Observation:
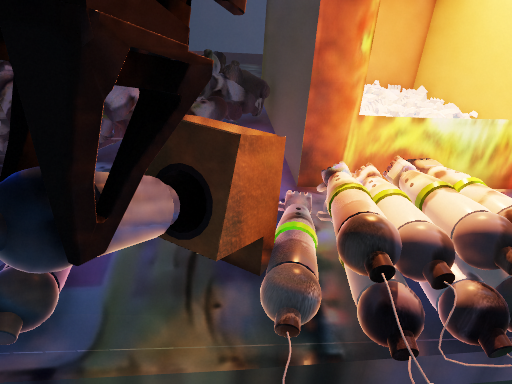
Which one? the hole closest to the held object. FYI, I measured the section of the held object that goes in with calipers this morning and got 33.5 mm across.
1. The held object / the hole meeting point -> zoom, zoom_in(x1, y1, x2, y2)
zoom_in(0, 30, 290, 320)
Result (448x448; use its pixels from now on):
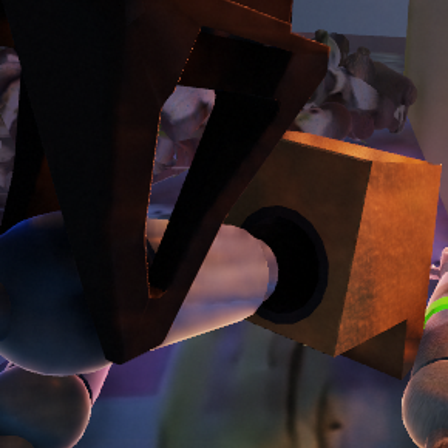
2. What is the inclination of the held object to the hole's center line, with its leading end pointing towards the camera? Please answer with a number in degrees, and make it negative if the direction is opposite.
-1
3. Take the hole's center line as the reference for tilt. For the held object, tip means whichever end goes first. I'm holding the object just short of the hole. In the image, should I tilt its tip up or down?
Up
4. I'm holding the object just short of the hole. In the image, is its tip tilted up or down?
Down
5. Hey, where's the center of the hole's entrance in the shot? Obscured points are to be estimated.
(277, 265)
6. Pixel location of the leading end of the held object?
(251, 270)
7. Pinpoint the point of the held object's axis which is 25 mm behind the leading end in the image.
(193, 277)
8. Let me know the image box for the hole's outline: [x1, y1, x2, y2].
[239, 216, 318, 313]
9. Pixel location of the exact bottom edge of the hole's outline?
(288, 313)
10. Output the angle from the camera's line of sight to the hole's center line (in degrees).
38
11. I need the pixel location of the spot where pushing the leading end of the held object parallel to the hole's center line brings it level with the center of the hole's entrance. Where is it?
(278, 265)
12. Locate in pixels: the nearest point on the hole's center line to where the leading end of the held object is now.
(250, 271)
